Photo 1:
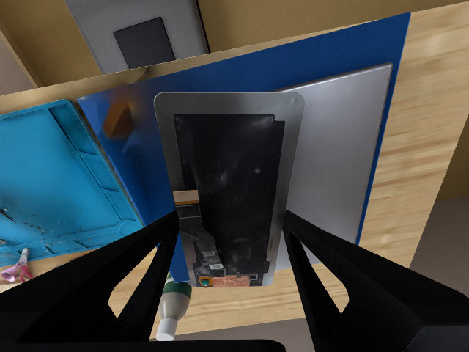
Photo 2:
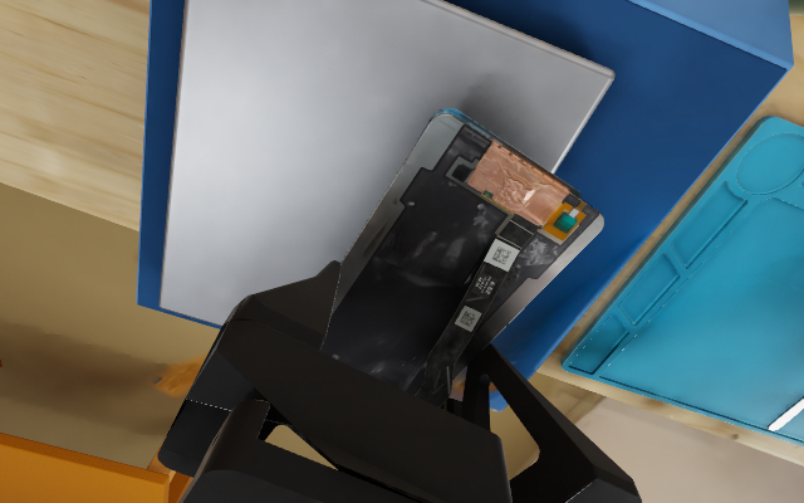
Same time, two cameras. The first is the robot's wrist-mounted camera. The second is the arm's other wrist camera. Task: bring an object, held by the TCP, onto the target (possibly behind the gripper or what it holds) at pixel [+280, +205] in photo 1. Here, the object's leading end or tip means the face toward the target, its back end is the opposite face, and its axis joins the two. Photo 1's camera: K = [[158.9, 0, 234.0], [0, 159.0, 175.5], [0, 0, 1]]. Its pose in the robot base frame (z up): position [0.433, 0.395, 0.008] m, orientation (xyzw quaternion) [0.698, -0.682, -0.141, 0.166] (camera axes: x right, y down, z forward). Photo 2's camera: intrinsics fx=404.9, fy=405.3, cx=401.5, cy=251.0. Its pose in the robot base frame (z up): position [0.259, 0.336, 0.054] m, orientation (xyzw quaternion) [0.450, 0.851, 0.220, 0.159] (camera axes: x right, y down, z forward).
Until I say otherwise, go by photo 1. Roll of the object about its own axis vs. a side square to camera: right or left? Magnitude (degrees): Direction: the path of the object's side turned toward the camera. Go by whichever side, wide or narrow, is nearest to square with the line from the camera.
0°

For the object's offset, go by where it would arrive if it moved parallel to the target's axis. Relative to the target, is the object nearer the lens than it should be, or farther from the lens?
Nearer

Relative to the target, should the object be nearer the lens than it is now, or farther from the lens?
Farther

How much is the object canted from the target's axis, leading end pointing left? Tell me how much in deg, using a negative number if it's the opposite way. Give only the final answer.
-1

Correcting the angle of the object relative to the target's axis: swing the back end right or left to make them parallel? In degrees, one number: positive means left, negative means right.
-1

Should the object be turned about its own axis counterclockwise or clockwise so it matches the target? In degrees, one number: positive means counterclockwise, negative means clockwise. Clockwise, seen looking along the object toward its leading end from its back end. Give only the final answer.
10
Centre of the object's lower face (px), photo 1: x=231, y=218
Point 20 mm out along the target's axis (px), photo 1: x=287, y=220
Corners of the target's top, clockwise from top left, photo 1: x=159, y=108, x=395, y=63, x=352, y=262, x=219, y=280
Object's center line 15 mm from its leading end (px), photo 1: x=231, y=235
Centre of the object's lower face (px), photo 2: x=409, y=313
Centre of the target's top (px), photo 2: x=340, y=215
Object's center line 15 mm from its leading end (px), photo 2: x=407, y=337
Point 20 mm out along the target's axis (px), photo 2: x=330, y=237
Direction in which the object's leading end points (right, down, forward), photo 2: [0.05, -0.50, 0.86]
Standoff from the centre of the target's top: 28.4 mm
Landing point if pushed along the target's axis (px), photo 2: x=412, y=275
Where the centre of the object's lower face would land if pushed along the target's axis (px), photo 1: x=230, y=197
